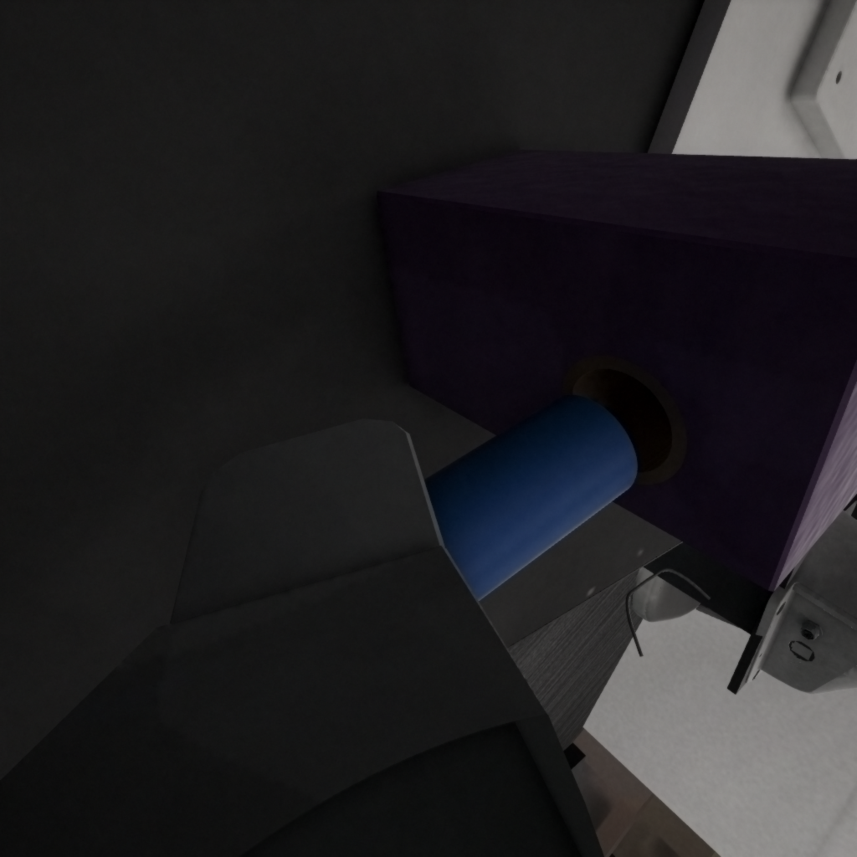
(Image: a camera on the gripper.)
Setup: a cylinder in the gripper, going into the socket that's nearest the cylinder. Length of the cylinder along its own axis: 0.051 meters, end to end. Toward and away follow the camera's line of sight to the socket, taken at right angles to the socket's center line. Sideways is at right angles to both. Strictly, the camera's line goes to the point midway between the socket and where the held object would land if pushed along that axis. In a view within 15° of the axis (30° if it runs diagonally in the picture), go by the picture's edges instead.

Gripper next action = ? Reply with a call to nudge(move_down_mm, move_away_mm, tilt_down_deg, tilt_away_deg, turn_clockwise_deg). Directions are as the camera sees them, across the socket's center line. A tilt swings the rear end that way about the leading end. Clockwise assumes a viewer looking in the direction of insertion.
nudge(-0.4, 2.6, 1, -5, 0)
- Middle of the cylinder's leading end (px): (593, 441)
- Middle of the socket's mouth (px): (617, 421)
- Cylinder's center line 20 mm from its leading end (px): (479, 518)
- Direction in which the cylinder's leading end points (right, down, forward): [0.81, -0.46, 0.36]
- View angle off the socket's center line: 46°
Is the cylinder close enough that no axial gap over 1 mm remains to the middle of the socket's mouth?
No
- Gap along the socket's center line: 8 mm
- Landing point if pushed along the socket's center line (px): (629, 415)
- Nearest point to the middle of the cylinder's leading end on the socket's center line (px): (581, 446)
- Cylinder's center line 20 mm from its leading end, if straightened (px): (485, 516)
